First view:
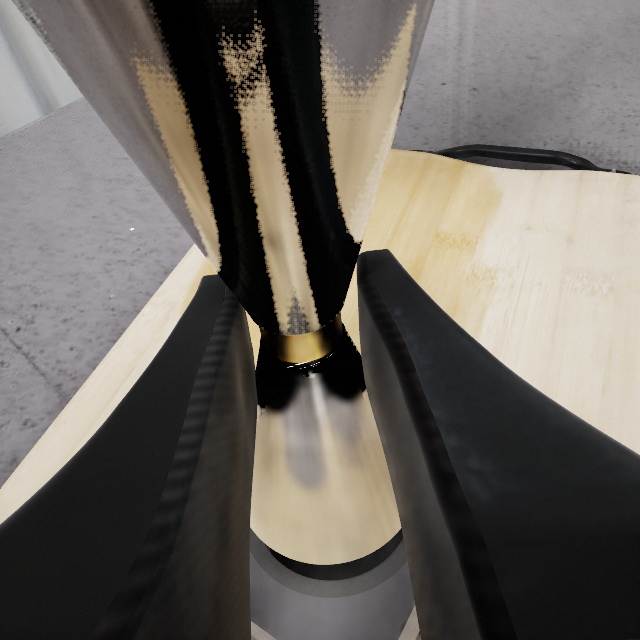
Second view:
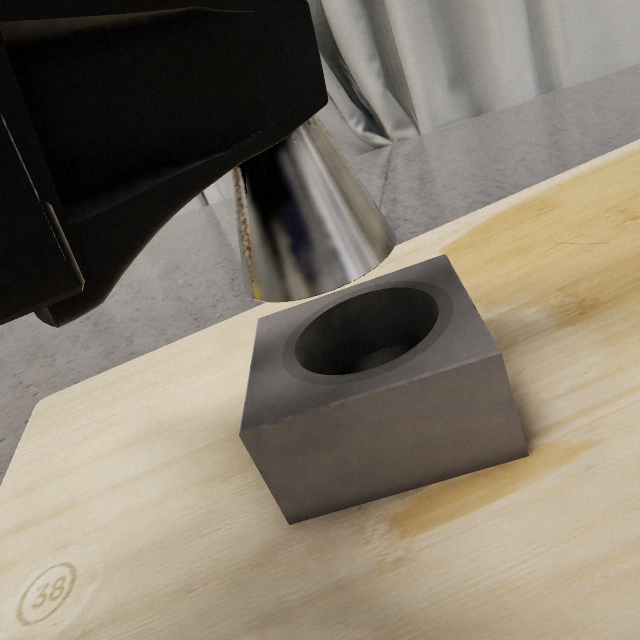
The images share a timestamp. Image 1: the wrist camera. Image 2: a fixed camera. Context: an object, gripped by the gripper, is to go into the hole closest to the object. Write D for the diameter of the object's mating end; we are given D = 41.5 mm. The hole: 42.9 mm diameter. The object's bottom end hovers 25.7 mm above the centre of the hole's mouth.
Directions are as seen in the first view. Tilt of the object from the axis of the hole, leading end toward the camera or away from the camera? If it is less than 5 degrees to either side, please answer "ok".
ok
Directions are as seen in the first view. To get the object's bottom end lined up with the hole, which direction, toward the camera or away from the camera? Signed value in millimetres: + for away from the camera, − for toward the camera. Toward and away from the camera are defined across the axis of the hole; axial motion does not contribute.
6
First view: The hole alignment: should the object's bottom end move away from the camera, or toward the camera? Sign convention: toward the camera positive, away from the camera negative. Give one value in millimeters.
-6
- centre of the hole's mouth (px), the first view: (332, 497)
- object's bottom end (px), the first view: (327, 473)
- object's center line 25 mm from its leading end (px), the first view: (316, 410)
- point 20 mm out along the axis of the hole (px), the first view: (323, 461)
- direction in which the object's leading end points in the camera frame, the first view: [0.10, 0.69, 0.72]
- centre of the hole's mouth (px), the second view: (364, 327)
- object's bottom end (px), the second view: (319, 259)
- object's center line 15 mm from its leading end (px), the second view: (299, 206)
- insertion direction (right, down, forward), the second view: [0.35, 0.82, 0.45]
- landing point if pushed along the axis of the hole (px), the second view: (351, 340)
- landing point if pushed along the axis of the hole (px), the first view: (338, 518)
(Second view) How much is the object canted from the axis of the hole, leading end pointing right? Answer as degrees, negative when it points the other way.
-1.9
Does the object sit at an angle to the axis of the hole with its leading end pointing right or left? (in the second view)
left
